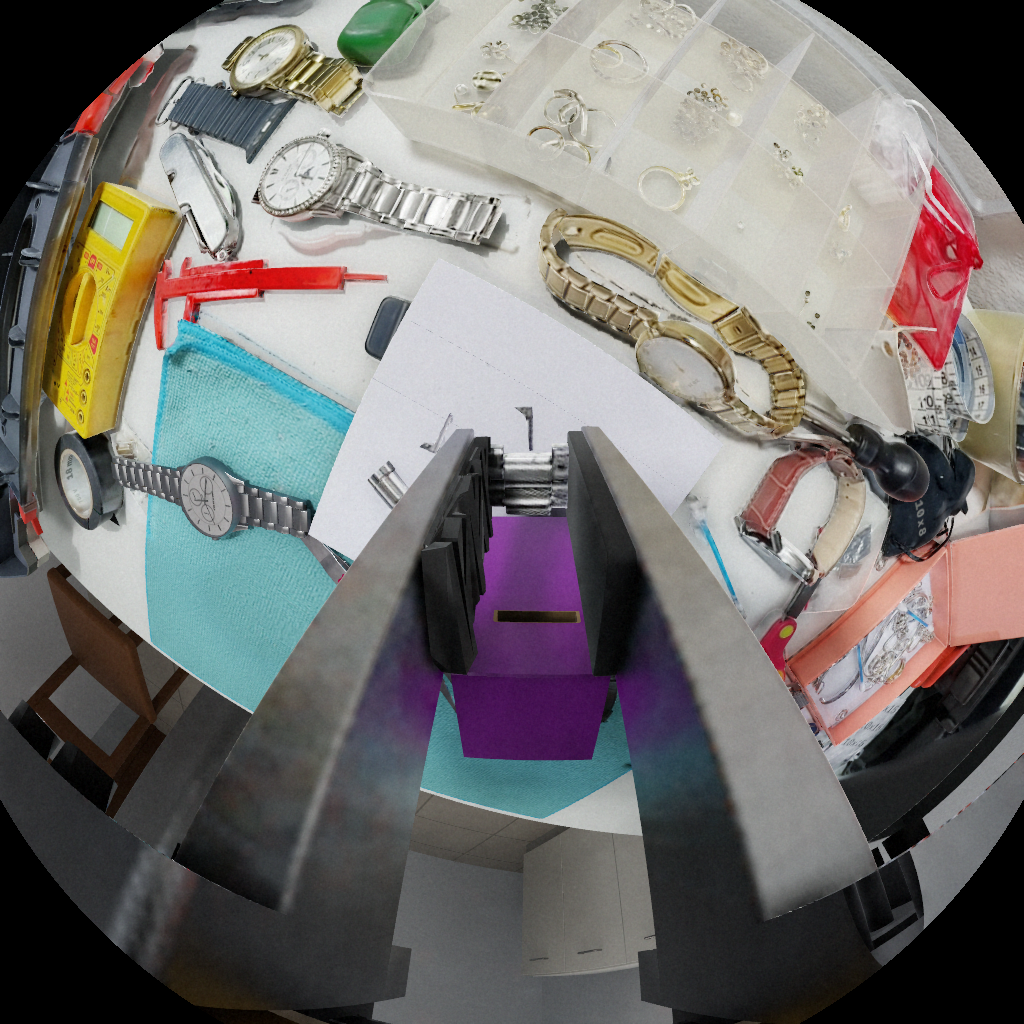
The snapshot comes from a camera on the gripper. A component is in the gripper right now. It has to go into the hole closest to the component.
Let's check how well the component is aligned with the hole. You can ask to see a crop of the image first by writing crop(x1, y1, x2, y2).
crop(390, 380, 670, 660)
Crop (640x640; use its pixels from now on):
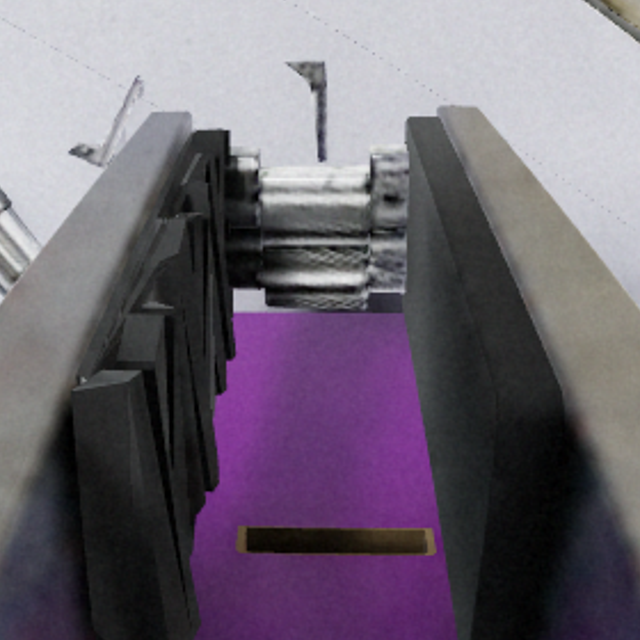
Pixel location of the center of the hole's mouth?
[335, 541]
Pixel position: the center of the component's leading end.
[317, 305]
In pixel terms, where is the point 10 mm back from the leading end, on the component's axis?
[316, 208]
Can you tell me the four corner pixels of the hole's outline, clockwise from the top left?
[246, 527], [425, 529], [428, 554], [243, 552]
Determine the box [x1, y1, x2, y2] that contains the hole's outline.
[243, 527, 428, 554]
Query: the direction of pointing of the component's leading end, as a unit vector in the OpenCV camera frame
[0.03, 0.88, 0.48]
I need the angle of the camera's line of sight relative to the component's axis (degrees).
61.1
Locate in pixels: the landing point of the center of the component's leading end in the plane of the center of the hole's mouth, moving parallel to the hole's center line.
[314, 510]
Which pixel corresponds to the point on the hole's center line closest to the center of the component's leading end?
[341, 329]
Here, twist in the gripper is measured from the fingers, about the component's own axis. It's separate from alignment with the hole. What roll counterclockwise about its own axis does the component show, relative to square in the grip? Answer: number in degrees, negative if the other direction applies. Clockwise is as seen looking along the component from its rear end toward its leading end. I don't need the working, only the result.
-1.4
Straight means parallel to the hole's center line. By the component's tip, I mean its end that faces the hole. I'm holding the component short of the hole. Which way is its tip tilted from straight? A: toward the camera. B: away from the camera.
B
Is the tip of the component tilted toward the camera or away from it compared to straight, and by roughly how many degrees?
Away from the camera, 5.7°
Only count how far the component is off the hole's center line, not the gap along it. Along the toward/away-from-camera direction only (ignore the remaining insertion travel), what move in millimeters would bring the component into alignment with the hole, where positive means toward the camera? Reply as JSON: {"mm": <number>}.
{"mm": 5.4}
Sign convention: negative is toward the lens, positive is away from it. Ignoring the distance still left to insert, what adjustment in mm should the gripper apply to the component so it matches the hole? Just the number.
-5.4
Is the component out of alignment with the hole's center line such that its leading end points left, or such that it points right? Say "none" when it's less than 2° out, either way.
none
